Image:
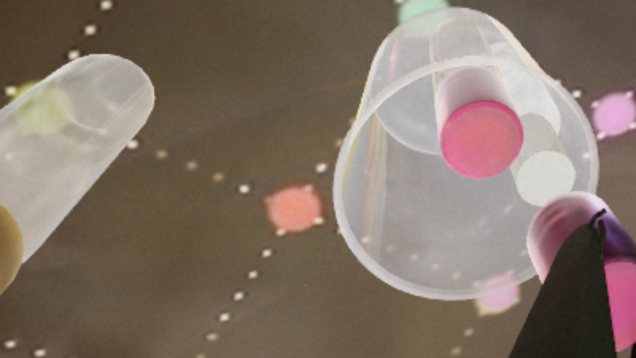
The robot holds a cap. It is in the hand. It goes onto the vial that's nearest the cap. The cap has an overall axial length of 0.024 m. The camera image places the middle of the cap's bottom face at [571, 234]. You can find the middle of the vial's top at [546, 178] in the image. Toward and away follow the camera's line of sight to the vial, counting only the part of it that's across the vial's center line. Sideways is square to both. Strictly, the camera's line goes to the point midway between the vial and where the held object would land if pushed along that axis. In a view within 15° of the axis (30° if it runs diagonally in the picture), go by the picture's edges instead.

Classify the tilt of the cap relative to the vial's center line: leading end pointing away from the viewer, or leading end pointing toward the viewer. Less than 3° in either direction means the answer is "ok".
ok
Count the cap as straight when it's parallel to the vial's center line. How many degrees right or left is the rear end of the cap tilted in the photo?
3.8° right.
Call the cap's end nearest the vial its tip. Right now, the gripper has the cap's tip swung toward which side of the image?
Left
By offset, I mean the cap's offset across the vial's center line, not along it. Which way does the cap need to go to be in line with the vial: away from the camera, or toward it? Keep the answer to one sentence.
It needs to go toward the camera.
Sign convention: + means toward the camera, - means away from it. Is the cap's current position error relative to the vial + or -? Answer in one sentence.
The error is -.
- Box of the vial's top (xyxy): [516, 151, 575, 206]
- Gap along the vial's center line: 18.8 mm
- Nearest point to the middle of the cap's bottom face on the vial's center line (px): [566, 225]
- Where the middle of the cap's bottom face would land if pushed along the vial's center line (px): [550, 186]
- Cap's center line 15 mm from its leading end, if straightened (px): [592, 282]
